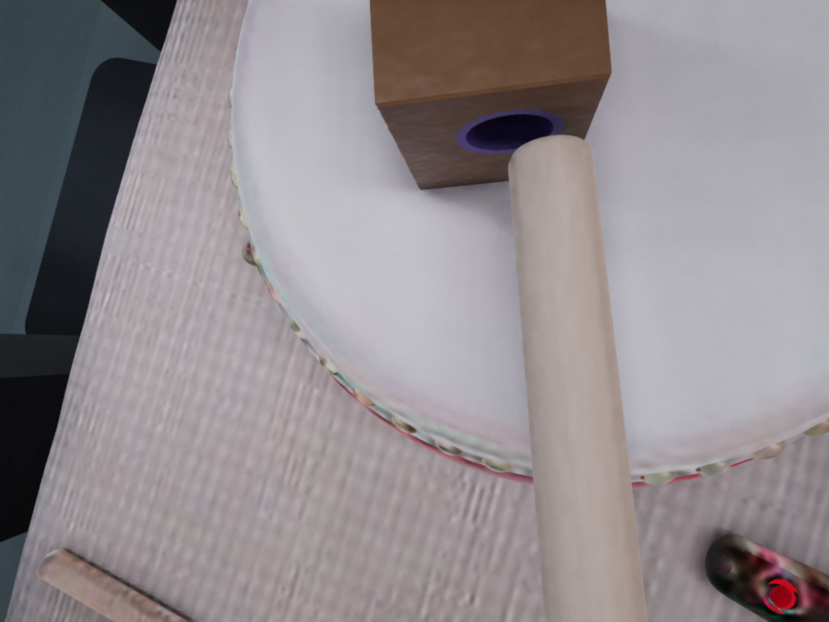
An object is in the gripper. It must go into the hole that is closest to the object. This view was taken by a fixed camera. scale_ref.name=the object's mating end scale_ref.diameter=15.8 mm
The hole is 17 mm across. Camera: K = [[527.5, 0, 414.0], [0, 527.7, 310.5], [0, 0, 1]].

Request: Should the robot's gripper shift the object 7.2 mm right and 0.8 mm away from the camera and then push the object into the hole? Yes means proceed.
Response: No. That move goes the wrong way. Tilt the object's tail end 7° away from the camera, pivoting on its leading end. Move the object 7.2 mm left and 0.8 mm away from the camera. Then push it straight in.
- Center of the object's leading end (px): (548, 152)
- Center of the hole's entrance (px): (509, 133)
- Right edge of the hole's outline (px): (553, 127)
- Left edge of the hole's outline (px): (466, 140)
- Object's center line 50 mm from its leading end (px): (575, 418)
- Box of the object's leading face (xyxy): [508, 130, 590, 170]
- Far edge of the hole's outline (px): (511, 149)
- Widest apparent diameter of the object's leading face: 83 px
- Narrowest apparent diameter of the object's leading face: 37 px
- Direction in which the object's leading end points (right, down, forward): [-0.04, -0.98, 0.20]
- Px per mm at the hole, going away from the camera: 2.0
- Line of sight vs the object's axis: 63°
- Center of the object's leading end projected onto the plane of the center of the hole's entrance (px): (546, 126)
